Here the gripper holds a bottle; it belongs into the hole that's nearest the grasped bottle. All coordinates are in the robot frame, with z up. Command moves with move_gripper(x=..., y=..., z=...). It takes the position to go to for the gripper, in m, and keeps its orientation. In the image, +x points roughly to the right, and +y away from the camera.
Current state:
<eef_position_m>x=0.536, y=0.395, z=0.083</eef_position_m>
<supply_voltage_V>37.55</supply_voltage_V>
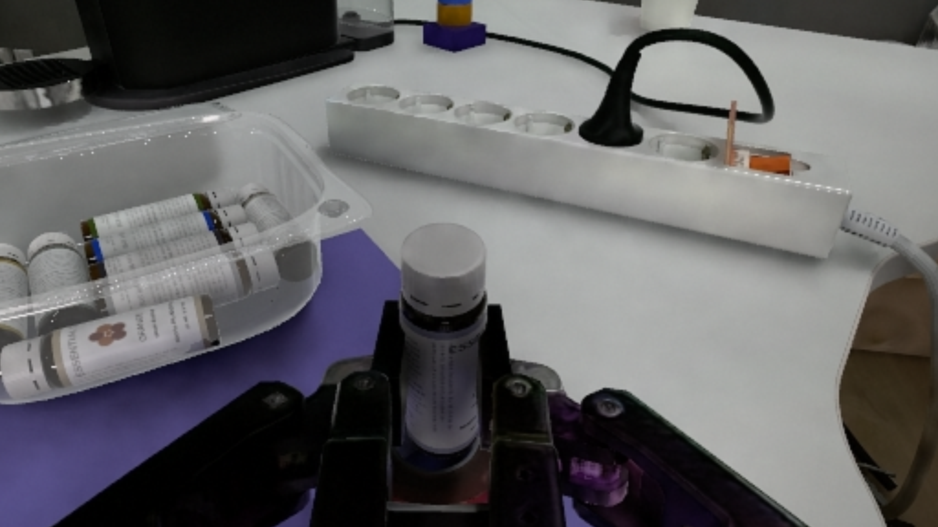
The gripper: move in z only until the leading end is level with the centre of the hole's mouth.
move_gripper(x=0.536, y=0.395, z=0.081)

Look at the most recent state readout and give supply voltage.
37.55 V
